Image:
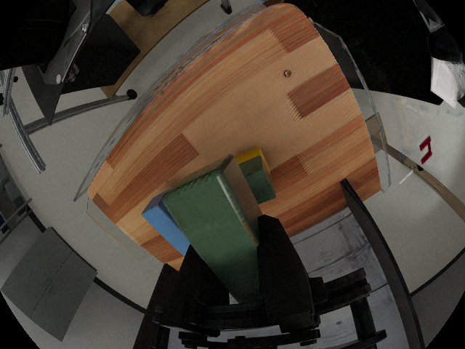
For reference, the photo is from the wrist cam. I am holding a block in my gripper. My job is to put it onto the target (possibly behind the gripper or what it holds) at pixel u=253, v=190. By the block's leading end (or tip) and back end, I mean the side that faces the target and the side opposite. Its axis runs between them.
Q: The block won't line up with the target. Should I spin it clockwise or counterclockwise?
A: Spin it 2.8° counterclockwise.
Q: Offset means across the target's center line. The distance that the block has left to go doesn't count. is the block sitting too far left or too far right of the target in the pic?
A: too far left
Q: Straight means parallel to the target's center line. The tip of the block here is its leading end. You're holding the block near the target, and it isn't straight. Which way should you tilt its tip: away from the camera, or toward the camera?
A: toward
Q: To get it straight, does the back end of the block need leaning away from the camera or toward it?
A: Away from the camera
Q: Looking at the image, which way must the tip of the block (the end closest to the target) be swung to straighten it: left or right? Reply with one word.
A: left
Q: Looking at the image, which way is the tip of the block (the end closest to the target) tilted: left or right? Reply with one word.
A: right
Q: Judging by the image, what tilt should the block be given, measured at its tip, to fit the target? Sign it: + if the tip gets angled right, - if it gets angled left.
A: -4.5°
